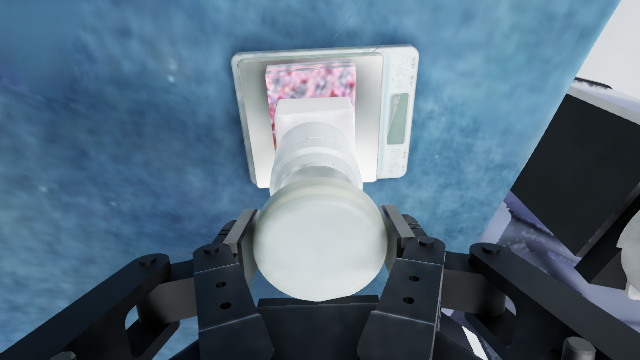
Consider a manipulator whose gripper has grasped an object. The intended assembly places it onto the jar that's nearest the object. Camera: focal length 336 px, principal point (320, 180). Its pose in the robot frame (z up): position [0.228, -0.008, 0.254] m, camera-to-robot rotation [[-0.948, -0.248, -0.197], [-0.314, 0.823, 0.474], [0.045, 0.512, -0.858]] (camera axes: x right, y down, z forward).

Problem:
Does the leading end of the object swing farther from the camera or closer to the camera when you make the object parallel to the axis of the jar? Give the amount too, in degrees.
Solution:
6.3 degrees closer
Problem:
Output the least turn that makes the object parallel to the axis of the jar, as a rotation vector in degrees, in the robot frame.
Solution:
[-5, -4, 0]
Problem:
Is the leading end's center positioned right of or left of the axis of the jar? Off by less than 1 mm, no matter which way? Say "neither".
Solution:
neither
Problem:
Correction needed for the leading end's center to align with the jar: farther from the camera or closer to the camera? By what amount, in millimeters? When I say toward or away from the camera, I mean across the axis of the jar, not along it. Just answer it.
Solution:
0 mm
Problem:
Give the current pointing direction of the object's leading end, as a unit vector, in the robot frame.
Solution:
[-0.07, 0.09, -0.99]
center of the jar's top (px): (317, 200)
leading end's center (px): (319, 234)
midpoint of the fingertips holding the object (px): (320, 229)
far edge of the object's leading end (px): (322, 283)
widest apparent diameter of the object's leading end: 127 px
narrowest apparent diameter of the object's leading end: 107 px
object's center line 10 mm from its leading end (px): (320, 248)
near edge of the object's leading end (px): (316, 176)
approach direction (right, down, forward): [-0.04, -0.51, 0.86]
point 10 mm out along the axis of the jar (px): (317, 212)
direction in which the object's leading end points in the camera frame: [-0.01, -0.42, 0.91]
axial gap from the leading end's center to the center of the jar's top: 26 mm
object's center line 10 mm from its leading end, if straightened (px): (320, 250)
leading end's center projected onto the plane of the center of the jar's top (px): (317, 200)
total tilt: 6.5 degrees
